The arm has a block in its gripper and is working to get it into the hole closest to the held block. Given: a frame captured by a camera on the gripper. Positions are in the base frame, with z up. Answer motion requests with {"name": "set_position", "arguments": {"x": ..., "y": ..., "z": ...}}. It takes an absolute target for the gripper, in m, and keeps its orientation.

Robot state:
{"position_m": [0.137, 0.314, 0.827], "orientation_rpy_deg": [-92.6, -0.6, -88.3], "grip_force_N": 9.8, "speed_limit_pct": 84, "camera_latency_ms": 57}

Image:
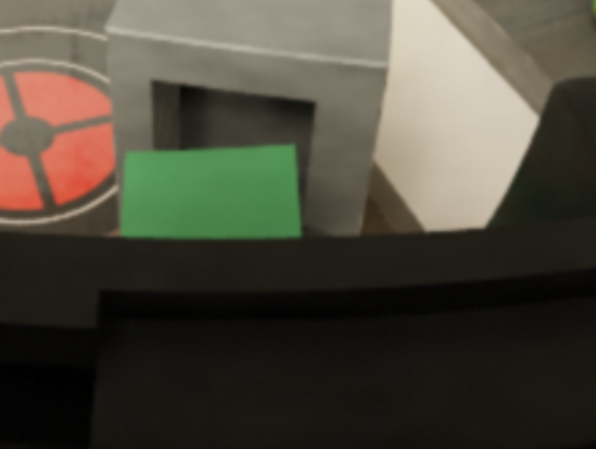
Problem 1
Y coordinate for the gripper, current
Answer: 0.314 m

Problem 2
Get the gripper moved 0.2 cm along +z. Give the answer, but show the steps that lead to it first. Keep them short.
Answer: Now at [0.137, 0.314, 0.827]
Move by [0.000, 0.000, 0.002]
x: 0.137 + 0.000 = 0.137
y: 0.314 + 0.000 = 0.314
z: 0.827 + 0.002 = 0.829
=> {"name": "set_position", "arguments": {"x": 0.137, "y": 0.314, "z": 0.829}}
